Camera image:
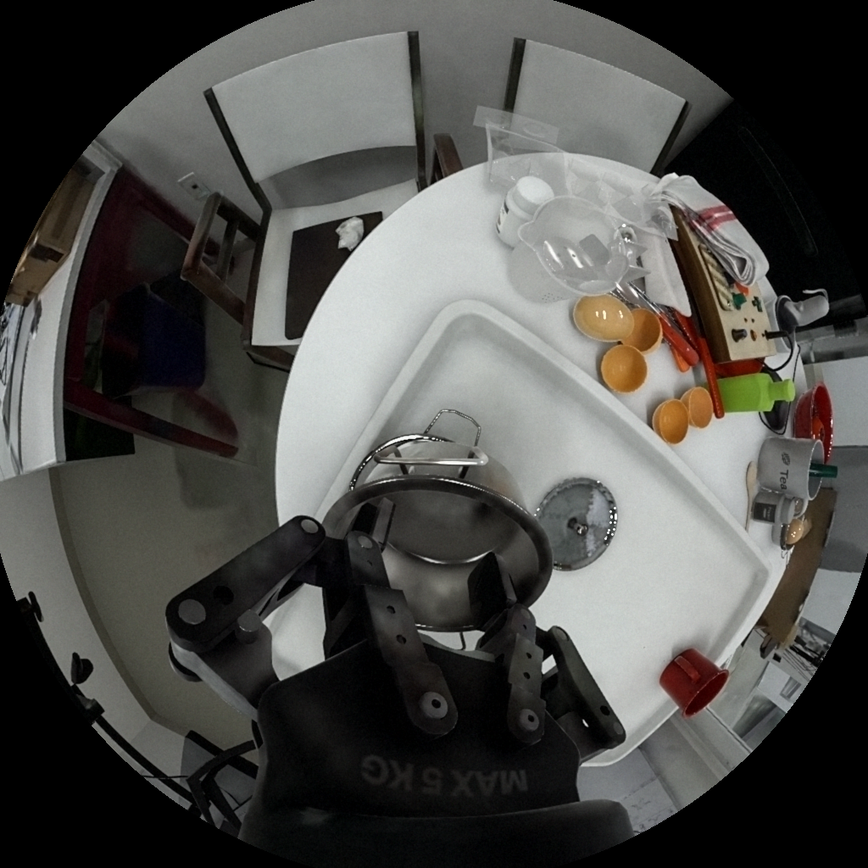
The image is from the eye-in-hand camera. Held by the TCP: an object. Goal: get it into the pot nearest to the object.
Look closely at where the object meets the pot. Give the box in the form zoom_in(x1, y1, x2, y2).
zoom_in(280, 360, 550, 630)
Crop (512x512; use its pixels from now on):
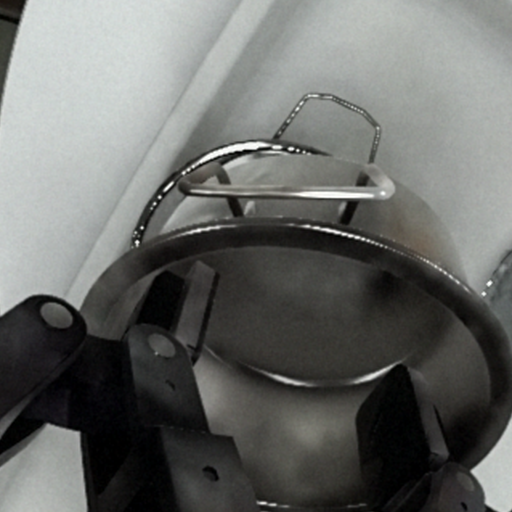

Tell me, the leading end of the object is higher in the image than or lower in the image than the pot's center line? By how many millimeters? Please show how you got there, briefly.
Leading end at [309, 285], pot at [264, 282]
Gap along the axis ≈ 33.8 mm
Pushed straight in, it lands at [304, 258]
Its miss has a component of 23.5 px toward the top of the picture
Scale that way ≈ 2.87 px/mm
Offset = 23.5 / 2.87 = 8.2 mm
=> 8.2 mm higher

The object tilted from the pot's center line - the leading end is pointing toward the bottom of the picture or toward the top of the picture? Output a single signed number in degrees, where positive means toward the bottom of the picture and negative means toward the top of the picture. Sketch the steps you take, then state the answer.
Leading end at [309, 285]
50 mm back along its center line: [284, 428]
If it were straight, that would be at [320, 352]
The difference has a component of 85.0 px toward the bottom of the picture
At about 4.26 px/mm, that's 85.0 / 4.26 = 20.0 mm
Its back end leans asin(20.0 / 50) = 24° that way, so its leading end points toward the top of the picture
=> -24

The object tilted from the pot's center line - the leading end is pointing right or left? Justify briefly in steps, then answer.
Leading end at [309, 285]
50 mm back along its center line: [284, 428]
If it were straight, that would be at [320, 352]
The difference has a component of 34.4 px left
At about 4.87 px/mm, that's 34.4 / 4.87 = 7.1 mm
Its back end leans asin(7.1 / 50) = 8° that way, so its leading end points right
=> Right
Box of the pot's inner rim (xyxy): [136, 151, 396, 400]
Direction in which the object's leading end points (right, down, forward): [0.13, -0.42, 0.90]
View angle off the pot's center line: 15°
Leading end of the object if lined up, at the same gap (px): [261, 313]
